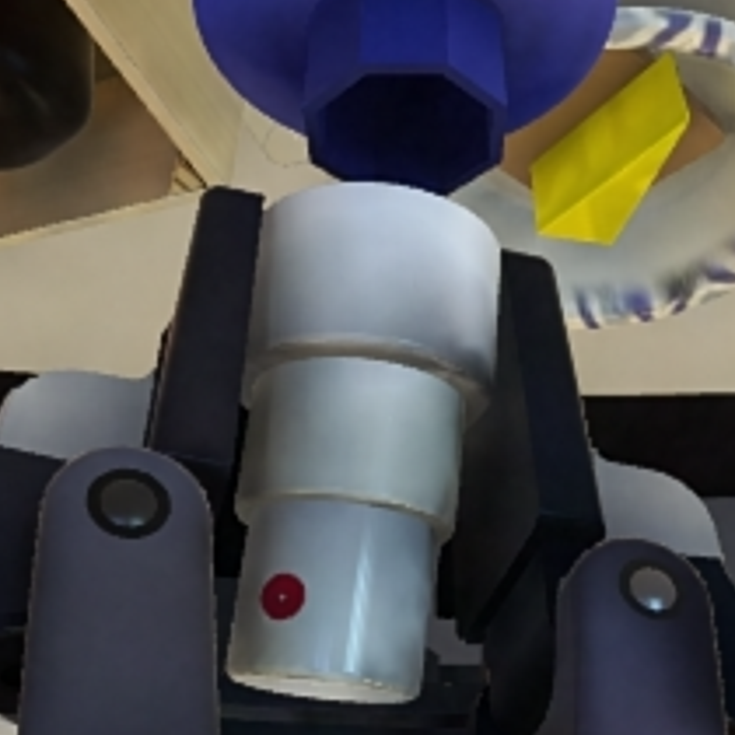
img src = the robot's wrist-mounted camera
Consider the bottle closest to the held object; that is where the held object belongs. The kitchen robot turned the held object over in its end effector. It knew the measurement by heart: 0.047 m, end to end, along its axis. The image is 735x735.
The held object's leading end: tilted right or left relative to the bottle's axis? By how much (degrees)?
Right, 4 deg
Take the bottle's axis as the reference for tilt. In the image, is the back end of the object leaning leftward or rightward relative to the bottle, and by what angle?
Leftward, 4°
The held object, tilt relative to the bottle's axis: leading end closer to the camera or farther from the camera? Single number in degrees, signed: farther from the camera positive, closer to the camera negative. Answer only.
-5
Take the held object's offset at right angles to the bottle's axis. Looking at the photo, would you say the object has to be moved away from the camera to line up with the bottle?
No
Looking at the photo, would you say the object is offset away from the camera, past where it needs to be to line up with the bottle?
Yes
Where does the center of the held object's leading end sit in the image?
(375, 252)
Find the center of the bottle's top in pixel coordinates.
(405, 136)
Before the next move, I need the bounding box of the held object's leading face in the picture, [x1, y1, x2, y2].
[250, 178, 501, 311]
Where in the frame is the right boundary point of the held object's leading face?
(501, 261)
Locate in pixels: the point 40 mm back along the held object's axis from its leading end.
(335, 620)
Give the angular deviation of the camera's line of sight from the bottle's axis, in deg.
47 deg
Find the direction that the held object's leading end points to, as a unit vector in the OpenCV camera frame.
[0.10, -0.81, 0.58]
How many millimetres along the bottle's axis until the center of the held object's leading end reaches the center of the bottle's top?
6.7 mm
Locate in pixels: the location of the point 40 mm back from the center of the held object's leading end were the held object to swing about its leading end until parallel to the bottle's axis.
(363, 613)
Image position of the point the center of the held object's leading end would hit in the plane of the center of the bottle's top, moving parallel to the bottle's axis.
(377, 204)
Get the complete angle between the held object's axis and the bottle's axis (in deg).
6 deg
